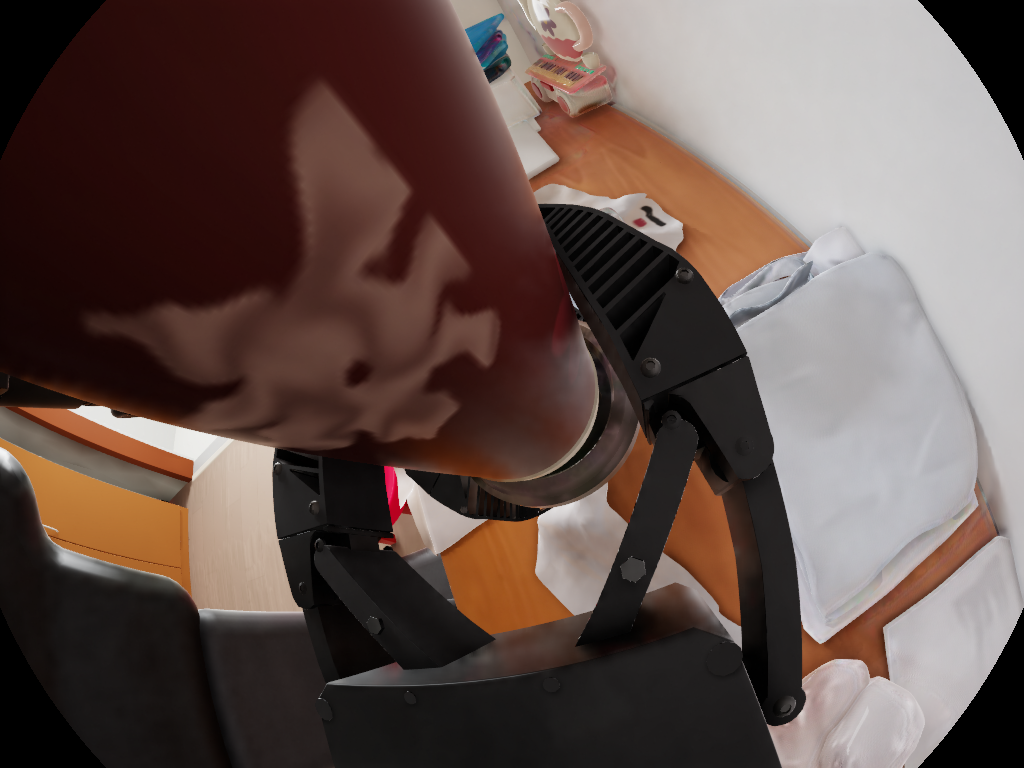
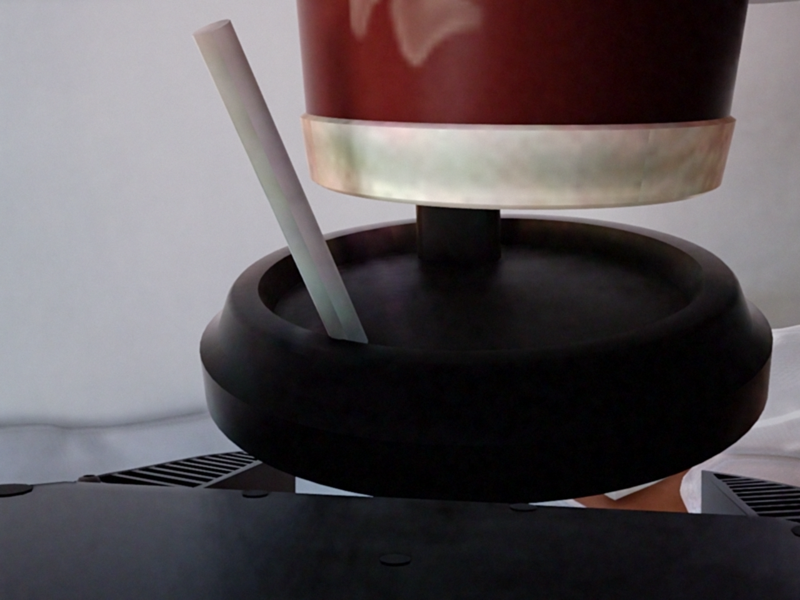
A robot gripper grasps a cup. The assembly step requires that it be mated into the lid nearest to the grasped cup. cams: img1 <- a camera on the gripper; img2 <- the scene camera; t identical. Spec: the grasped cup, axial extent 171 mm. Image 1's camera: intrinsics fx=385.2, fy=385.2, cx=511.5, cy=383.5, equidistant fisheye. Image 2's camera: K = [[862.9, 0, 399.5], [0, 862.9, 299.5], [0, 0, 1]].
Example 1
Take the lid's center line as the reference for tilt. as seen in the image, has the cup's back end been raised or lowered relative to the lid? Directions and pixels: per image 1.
it's been lowered.
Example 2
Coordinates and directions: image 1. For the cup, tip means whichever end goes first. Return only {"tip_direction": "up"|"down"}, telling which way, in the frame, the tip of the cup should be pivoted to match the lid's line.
{"tip_direction": "down"}
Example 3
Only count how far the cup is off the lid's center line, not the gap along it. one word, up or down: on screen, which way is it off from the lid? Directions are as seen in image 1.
down
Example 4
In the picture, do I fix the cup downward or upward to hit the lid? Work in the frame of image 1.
Fix it upward in the picture.
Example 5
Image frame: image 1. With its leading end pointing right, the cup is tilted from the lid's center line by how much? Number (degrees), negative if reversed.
-3
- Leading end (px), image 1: [518, 400]
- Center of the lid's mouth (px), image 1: [533, 399]
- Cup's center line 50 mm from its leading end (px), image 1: [457, 350]
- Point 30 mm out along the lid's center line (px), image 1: [503, 371]
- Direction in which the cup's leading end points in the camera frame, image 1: [0.36, 0.32, 0.88]
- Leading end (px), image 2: [509, 178]
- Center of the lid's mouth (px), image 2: [476, 271]
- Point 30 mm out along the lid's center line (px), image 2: [471, 85]
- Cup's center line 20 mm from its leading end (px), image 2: [513, 49]
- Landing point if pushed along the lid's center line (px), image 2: [510, 267]
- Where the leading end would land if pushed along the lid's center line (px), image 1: [532, 412]
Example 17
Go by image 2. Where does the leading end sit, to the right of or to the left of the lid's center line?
Right
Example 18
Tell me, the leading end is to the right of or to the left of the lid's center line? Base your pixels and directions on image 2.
Right
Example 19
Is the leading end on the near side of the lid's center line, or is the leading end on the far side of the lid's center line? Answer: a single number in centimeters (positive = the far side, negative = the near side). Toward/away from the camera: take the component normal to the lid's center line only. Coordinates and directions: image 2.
0.19
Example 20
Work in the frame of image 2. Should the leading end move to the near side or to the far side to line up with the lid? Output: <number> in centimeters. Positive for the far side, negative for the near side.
-0.19
